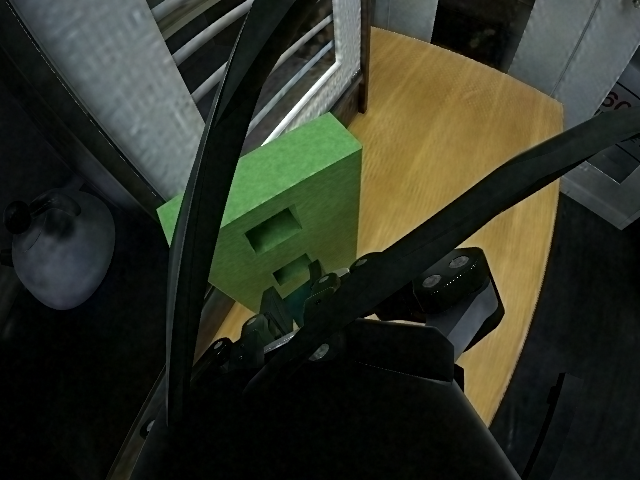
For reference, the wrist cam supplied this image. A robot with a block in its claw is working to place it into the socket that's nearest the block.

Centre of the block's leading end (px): [306, 289]
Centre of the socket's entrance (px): [293, 269]
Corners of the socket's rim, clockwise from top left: [270, 274], [309, 250], [313, 265], [279, 286]
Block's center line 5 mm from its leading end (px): [310, 296]
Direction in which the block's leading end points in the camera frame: [-0.53, -0.76, 0.37]
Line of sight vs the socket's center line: 69.5°
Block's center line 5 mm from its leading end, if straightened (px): [310, 296]
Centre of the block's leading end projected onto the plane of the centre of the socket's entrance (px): [291, 265]
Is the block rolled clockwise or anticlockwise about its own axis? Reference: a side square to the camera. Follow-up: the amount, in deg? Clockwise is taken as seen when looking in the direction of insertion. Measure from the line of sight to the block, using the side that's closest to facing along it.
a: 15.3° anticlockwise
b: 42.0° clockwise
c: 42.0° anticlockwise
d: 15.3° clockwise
a
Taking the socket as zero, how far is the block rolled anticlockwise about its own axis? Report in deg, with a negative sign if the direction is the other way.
+17.0
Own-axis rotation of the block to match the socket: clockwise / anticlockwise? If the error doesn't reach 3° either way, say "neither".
Clockwise
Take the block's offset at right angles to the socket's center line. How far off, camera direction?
8.6 mm too close to the camera.
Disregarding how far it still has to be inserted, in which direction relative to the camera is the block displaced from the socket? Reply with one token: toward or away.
toward
